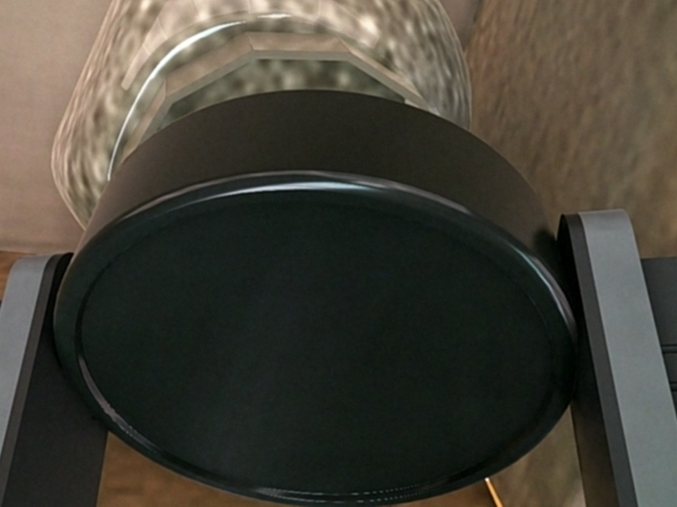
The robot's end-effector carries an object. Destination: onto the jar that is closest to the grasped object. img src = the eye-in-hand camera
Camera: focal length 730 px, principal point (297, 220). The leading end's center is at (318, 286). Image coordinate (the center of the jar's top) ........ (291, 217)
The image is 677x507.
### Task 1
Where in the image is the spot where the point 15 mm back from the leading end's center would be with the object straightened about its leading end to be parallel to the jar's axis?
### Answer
(339, 348)
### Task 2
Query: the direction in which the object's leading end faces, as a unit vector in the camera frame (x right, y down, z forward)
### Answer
[0.08, -0.66, 0.75]
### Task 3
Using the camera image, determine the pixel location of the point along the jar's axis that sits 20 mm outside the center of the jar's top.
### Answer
(311, 276)
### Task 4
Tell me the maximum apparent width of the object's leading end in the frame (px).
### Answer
466 px
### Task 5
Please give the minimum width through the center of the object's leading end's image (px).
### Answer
328 px
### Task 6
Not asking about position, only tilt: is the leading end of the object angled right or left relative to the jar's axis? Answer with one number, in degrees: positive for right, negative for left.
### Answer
17
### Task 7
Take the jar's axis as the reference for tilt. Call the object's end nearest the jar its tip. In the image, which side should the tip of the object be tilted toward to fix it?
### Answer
Left
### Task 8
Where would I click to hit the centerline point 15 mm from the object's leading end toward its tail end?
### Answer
(311, 371)
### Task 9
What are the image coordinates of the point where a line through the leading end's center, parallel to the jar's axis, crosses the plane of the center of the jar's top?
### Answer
(295, 216)
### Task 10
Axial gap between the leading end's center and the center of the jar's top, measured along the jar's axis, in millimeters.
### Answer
23.2 mm
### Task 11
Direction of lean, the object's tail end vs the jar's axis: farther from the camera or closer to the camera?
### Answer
Farther
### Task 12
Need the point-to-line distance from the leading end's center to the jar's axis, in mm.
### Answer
0.6 mm
